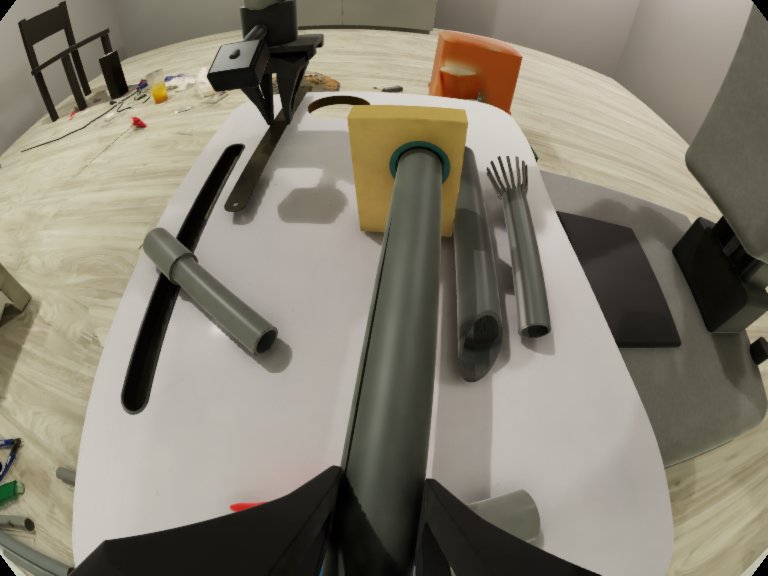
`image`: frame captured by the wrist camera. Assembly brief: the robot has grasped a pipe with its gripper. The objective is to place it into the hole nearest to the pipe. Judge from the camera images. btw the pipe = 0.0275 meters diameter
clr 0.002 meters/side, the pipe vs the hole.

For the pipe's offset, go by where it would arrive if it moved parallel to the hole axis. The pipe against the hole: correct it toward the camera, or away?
away
